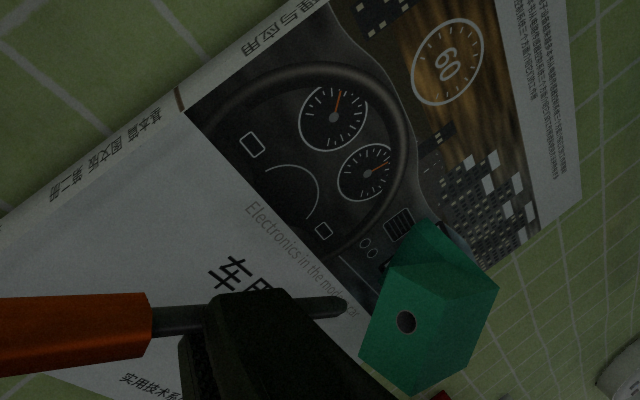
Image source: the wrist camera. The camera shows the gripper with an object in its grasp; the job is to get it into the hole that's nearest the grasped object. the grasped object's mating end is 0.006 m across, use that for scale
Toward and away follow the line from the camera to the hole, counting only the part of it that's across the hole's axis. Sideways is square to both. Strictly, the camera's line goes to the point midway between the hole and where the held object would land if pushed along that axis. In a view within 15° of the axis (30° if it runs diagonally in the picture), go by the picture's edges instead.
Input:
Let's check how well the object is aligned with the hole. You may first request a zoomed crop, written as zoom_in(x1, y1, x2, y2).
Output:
zoom_in(270, 210, 420, 360)
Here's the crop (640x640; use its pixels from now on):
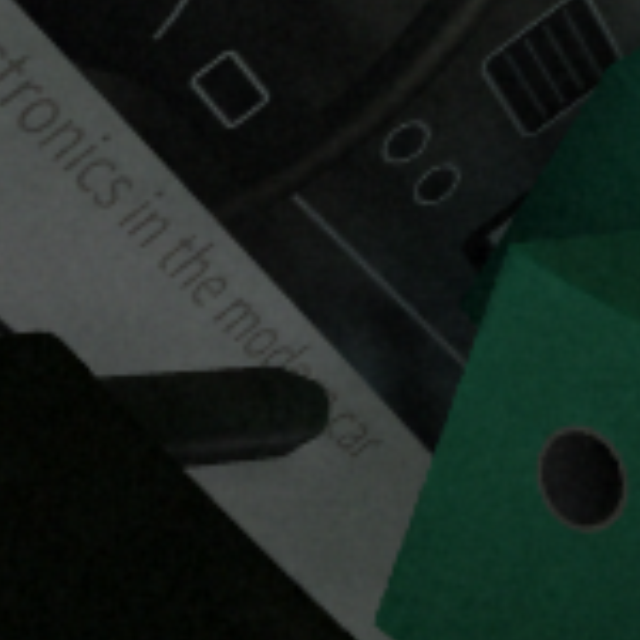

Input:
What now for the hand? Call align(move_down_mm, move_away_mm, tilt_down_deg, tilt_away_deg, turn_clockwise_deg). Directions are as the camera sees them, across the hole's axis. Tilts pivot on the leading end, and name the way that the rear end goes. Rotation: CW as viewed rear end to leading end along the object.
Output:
align(9.3, -1.2, 4, -2, 0)

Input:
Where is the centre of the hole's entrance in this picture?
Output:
(581, 478)

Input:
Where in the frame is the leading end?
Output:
(308, 408)

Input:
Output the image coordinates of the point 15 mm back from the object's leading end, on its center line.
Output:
(149, 422)

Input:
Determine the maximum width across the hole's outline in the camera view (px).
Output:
97 px

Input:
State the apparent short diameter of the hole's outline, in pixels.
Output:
78 px

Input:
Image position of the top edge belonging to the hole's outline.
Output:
(568, 432)

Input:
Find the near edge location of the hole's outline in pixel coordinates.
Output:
(620, 470)

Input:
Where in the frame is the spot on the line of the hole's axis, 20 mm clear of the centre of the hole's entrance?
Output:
(433, 521)

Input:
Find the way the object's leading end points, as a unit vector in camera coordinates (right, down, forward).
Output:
[0.70, 0.11, 0.71]

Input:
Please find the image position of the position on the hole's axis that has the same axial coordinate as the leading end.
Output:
(355, 544)

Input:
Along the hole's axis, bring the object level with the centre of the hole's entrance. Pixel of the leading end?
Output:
(536, 363)
